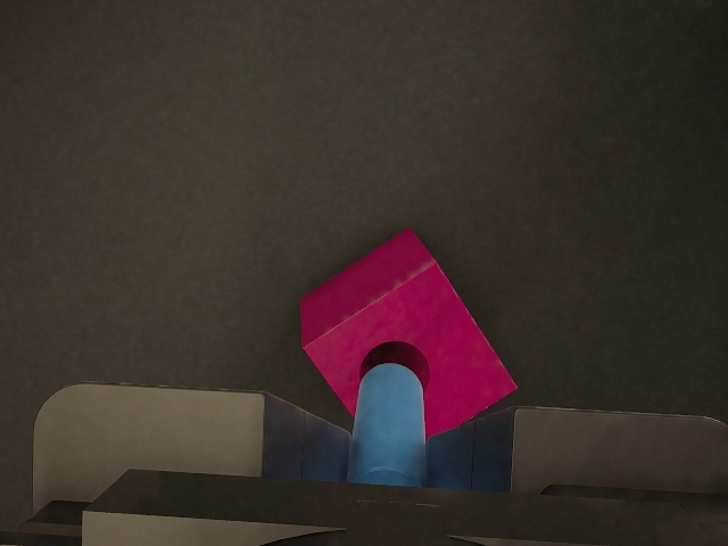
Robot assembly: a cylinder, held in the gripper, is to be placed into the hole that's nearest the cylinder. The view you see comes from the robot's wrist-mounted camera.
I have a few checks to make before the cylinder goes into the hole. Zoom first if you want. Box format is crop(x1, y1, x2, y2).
crop(300, 280, 560, 540)
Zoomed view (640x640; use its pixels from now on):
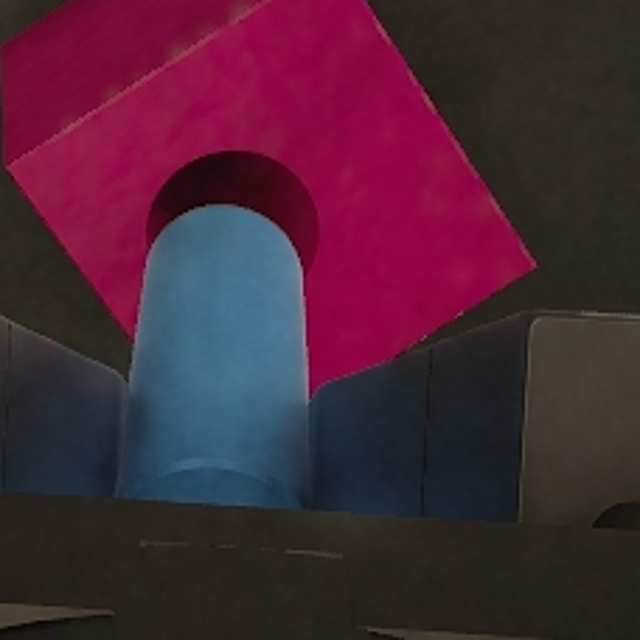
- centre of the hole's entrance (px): (233, 233)
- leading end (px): (224, 275)
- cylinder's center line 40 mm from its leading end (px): (217, 481)
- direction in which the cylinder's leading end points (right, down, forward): [0.05, -0.28, 0.96]
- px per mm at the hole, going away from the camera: 7.8
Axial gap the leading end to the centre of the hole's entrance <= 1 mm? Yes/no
no
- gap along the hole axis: 28.9 mm
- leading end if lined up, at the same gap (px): (268, 337)
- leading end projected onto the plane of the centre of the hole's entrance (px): (193, 178)
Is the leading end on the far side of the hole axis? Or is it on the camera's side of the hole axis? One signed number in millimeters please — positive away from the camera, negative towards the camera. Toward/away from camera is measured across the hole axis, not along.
-8.2
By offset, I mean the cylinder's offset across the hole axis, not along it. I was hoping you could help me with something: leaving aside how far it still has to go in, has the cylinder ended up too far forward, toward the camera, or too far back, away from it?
forward
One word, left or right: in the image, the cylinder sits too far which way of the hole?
left
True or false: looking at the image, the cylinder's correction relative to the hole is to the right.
True
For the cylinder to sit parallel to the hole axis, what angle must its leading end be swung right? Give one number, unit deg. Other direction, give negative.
-8
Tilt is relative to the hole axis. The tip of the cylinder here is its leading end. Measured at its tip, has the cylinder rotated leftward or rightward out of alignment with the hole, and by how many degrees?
Rightward, 8°
